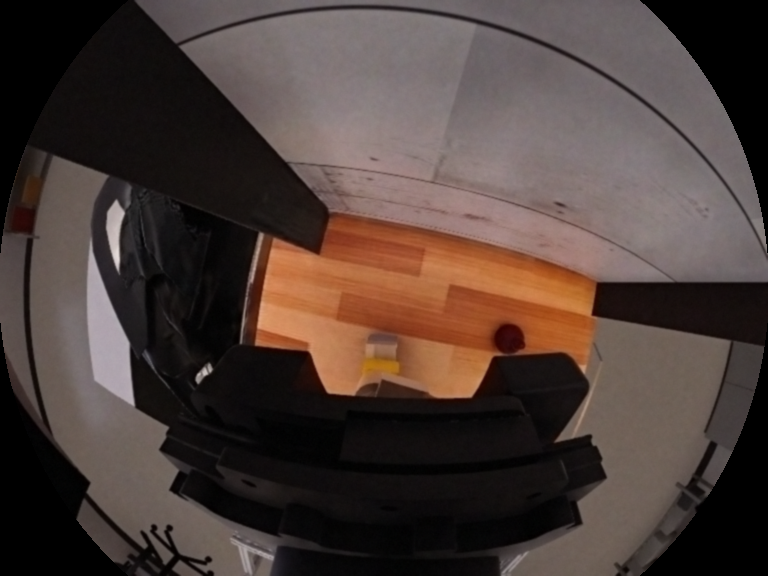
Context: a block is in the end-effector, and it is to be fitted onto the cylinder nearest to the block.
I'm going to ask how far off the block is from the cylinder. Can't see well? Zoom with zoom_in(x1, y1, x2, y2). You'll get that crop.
zoom_in(310, 300, 490, 480)
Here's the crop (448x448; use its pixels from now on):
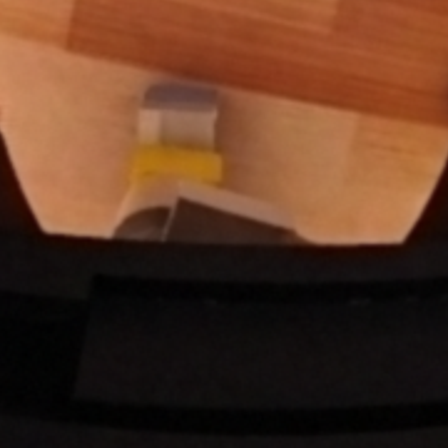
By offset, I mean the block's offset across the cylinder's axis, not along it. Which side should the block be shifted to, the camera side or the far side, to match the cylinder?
The far side, 7.3 mm.
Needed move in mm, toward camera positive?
-7.3 mm
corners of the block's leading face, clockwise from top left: x=182, y=176, x=293, y=209, x=255, y=303, x=149, y=272
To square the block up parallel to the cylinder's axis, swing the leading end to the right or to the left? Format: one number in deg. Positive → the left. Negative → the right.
1
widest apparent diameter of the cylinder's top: 114 px
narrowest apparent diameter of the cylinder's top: 99 px
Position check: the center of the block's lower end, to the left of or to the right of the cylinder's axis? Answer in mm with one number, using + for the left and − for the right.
-14.4
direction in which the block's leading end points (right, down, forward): [0.06, -0.01, 1.00]
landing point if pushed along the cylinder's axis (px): x=219, y=237
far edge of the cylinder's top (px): x=159, y=305
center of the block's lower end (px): x=220, y=242
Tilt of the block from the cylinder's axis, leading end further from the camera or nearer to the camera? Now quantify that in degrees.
0 deg
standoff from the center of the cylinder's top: 3.2 mm
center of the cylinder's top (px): x=163, y=257
